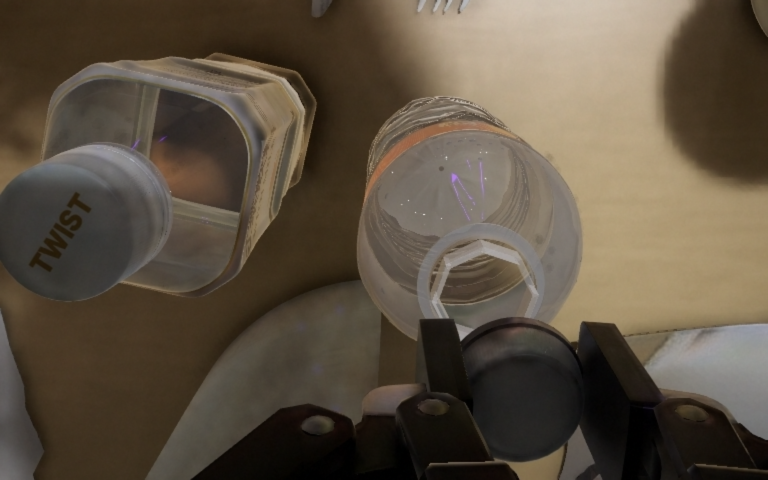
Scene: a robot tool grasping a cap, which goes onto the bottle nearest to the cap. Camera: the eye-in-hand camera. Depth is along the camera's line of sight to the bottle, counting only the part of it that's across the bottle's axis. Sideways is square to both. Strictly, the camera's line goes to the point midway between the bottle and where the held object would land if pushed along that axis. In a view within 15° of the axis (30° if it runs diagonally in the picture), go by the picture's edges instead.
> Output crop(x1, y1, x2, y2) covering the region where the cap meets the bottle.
crop(330, 180, 630, 480)
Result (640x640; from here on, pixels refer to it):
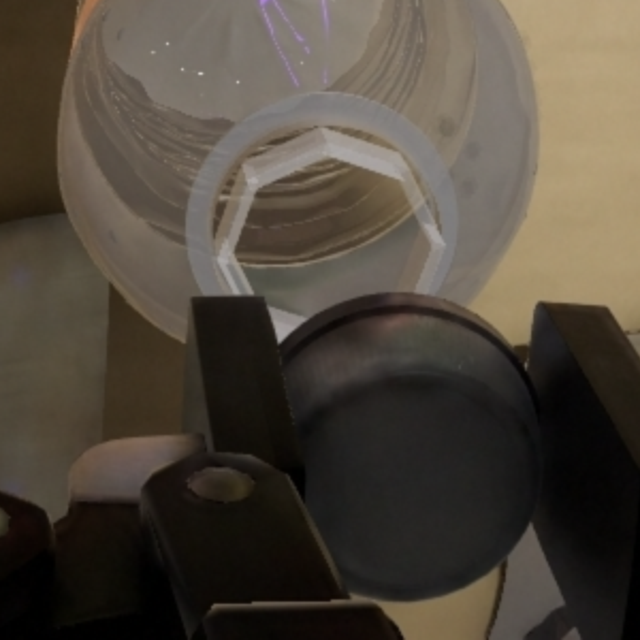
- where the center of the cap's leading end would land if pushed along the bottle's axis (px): (367, 365)
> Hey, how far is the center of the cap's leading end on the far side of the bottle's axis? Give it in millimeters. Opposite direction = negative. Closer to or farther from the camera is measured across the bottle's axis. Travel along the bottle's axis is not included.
13.6
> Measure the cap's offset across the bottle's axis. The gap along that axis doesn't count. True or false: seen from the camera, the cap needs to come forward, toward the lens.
True
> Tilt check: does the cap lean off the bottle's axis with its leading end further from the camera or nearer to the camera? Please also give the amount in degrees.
nearer, 4°
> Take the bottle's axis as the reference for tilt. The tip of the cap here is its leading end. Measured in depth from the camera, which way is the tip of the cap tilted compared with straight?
Toward the camera
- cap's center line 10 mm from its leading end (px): (407, 480)
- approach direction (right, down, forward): [0.01, -0.24, 0.97]
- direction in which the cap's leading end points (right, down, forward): [-0.01, -0.31, 0.95]
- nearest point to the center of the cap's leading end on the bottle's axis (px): (350, 307)
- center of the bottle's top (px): (331, 253)
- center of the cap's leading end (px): (390, 429)
